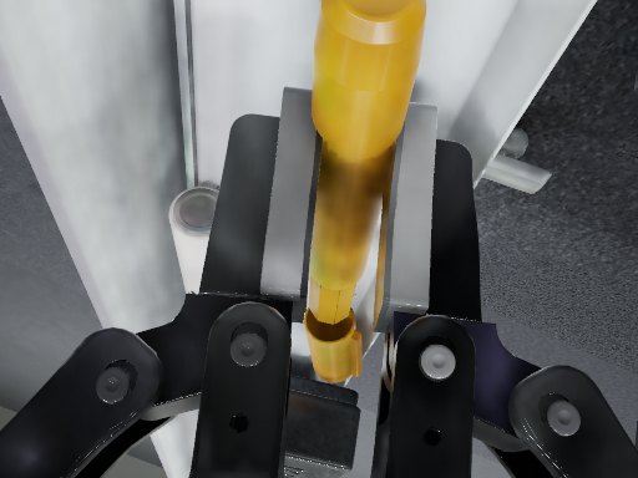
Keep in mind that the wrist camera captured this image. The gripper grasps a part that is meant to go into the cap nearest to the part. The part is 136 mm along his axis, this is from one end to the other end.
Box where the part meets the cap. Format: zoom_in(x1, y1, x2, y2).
zoom_in(230, 200, 410, 380)
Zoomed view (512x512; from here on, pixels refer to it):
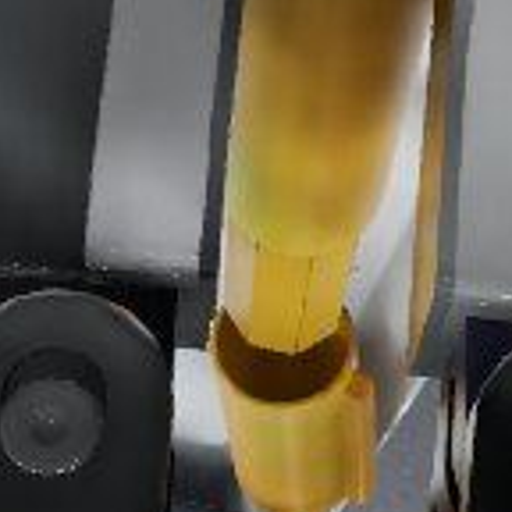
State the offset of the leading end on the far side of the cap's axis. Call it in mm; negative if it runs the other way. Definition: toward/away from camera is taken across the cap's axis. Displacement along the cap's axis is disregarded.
4.2
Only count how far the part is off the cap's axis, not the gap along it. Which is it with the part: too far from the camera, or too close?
Too far from the camera, 4.2 mm.
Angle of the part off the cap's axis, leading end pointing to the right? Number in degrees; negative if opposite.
-4
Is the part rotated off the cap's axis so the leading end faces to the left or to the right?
Left
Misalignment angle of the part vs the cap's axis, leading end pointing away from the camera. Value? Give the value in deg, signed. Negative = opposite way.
8
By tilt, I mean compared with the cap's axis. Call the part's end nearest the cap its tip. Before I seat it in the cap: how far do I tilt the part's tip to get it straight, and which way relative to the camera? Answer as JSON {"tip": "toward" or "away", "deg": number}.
{"tip": "toward", "deg": 8}
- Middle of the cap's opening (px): (282,340)
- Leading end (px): (285,294)
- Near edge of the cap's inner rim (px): (287,403)
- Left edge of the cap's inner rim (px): (215,345)
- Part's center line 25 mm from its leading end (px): (296,218)
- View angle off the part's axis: 18°
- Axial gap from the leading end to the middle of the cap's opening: 2.7 mm
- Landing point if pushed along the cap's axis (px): (285,304)
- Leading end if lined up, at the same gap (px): (281,330)
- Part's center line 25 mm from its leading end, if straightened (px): (277,187)
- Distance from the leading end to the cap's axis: 4.3 mm
